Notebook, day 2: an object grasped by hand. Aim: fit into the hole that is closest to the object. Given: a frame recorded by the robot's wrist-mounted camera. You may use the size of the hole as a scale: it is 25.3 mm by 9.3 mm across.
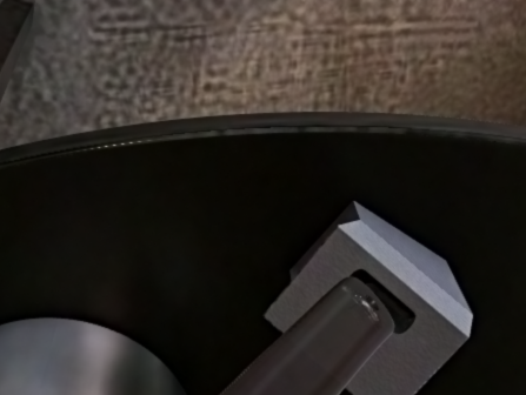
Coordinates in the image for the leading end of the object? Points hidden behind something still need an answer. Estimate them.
[371, 302]
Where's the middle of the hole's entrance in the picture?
[379, 301]
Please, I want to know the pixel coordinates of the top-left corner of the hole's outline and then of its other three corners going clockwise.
[359, 265], [419, 316], [400, 338], [340, 286]
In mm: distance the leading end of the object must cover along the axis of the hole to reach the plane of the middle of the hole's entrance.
Can't tell exactly from nearly end-on: roughly 0 to 8 mm. A side view would help.
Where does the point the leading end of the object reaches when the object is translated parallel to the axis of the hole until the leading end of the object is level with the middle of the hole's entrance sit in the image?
[372, 301]
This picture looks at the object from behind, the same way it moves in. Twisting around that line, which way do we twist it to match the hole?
Counterclockwise.
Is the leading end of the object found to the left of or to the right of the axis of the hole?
Left
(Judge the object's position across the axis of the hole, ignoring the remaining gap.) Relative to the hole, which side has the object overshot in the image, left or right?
Left
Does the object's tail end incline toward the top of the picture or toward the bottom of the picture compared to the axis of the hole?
Down
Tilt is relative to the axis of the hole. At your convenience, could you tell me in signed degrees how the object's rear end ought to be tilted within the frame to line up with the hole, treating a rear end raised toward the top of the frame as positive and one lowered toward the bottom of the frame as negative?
+5°
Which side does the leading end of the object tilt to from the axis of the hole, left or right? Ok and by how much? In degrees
4° right
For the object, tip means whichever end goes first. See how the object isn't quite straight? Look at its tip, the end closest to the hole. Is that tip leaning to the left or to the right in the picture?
Right
